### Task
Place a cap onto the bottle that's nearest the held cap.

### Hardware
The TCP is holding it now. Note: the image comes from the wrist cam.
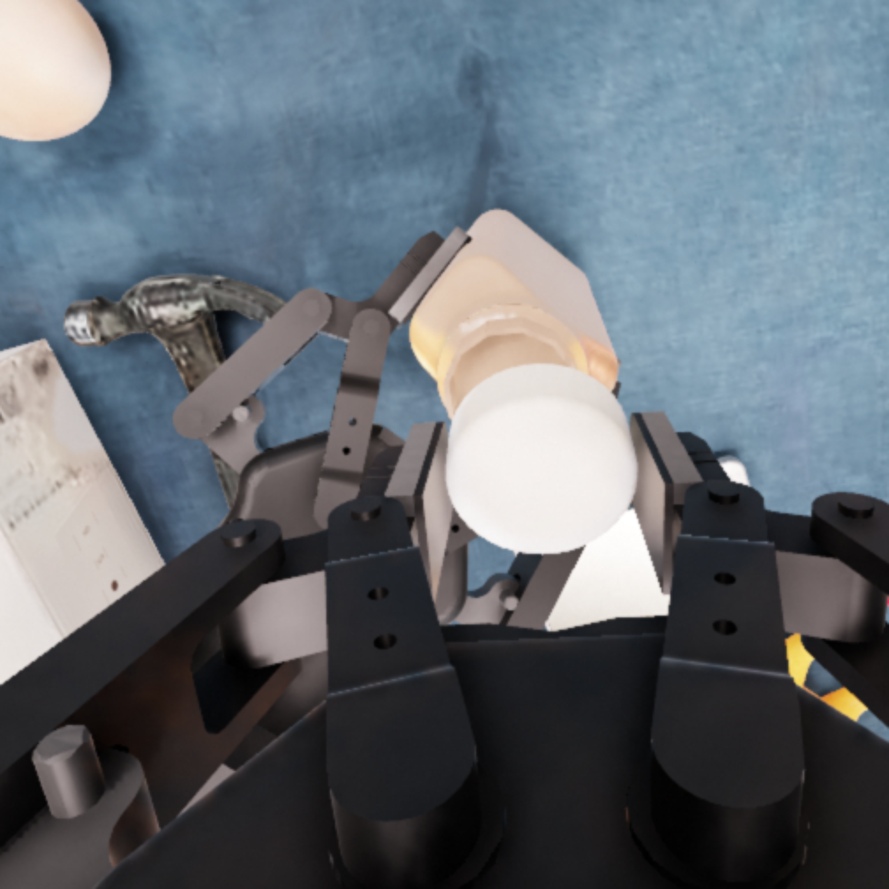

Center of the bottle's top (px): (512, 393)

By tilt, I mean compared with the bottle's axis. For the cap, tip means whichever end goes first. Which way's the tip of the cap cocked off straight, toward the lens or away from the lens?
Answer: Toward

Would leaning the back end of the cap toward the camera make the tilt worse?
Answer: No
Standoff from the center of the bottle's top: 24.2 mm
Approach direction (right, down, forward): [0.01, -0.33, 0.94]

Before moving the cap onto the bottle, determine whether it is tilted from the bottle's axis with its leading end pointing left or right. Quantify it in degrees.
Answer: Left, 1°
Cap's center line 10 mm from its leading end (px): (541, 468)

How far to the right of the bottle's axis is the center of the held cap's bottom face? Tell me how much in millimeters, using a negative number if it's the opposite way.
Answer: 6.8

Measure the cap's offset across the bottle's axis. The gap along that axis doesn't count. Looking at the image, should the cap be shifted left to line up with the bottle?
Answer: Yes
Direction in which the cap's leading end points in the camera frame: [-0.01, -0.50, 0.87]
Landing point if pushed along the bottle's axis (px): (538, 403)

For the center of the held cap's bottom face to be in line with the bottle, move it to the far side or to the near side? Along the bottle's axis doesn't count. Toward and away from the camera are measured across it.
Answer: Near side

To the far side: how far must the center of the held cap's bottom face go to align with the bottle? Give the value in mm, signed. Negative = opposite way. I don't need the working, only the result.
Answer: -2.8
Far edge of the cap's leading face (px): (538, 512)
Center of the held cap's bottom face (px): (539, 441)
